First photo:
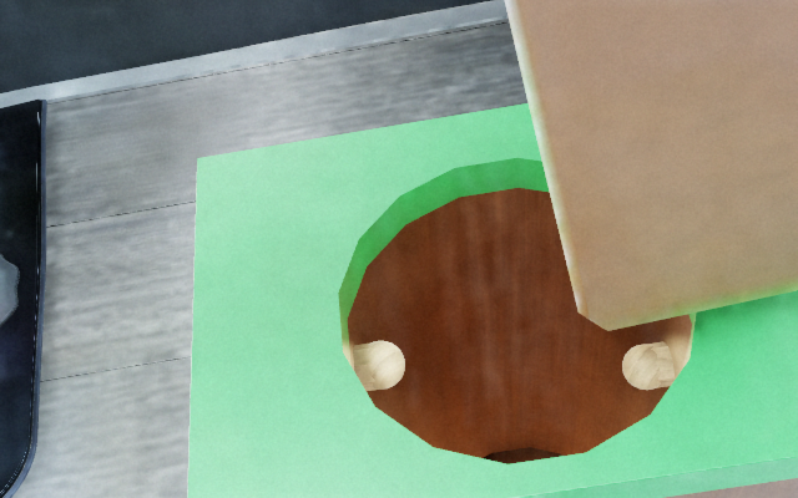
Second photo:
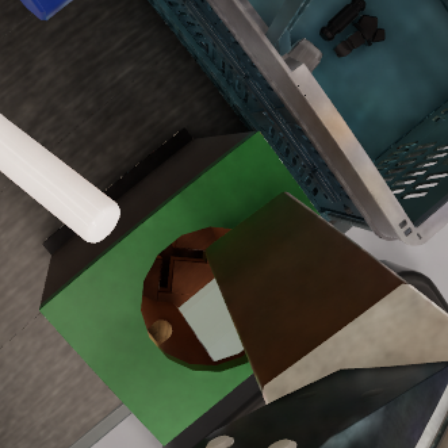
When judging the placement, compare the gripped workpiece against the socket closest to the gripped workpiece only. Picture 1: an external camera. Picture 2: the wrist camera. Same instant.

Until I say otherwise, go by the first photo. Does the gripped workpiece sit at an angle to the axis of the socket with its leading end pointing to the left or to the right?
right
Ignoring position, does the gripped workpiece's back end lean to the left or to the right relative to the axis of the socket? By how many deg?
7.1° left
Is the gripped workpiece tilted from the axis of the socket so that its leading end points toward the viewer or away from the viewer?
away
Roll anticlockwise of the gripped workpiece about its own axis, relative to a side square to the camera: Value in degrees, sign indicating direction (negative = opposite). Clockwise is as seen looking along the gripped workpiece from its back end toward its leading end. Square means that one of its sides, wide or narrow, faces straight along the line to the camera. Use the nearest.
12.9
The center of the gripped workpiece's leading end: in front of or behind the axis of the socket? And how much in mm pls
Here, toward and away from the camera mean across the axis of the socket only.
11.7 mm behind
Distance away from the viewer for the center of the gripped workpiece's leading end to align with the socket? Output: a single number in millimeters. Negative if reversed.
-11.7
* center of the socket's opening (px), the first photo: (512, 295)
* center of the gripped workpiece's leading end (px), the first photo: (677, 215)
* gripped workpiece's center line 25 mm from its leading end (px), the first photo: (673, 128)
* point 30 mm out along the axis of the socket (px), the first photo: (506, 197)
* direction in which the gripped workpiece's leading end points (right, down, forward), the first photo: [0.26, 0.52, 0.81]
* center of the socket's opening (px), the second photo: (215, 301)
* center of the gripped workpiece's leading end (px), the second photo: (270, 255)
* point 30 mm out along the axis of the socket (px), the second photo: (230, 317)
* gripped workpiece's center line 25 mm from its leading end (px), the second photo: (282, 271)
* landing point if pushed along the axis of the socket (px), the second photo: (263, 251)
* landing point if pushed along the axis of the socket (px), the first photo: (670, 253)
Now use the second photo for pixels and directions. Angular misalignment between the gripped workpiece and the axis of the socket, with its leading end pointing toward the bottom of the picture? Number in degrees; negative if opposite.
-5.9
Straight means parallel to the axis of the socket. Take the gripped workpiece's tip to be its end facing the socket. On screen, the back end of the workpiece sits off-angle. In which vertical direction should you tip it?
Up
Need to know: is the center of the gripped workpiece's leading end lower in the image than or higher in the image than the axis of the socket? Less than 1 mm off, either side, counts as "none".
higher
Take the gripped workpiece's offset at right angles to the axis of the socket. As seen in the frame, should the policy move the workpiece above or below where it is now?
Below
